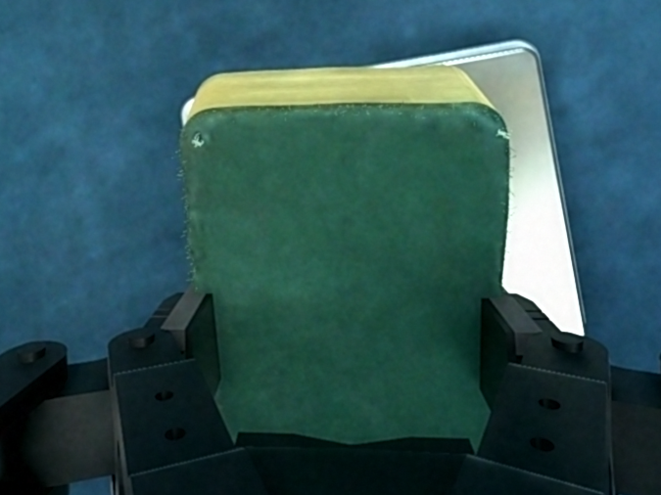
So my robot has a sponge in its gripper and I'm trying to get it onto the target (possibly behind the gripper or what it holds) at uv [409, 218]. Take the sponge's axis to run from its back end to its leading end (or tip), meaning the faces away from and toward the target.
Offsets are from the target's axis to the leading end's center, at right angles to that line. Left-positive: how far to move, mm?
-23 mm
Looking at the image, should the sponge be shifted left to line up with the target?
No
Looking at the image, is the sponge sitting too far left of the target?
Yes
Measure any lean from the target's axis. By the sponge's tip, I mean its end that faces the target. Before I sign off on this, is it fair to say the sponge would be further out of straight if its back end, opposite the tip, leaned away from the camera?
Yes
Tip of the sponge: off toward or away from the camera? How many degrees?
Toward, 9.7°
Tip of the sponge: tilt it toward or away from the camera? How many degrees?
Away, 9.7°
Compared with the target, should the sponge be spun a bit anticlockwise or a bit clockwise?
anticlockwise
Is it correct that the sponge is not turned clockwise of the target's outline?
No
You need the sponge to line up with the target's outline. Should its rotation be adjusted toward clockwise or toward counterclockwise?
It should be adjusted toward counterclockwise.
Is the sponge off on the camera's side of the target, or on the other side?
the camera's side
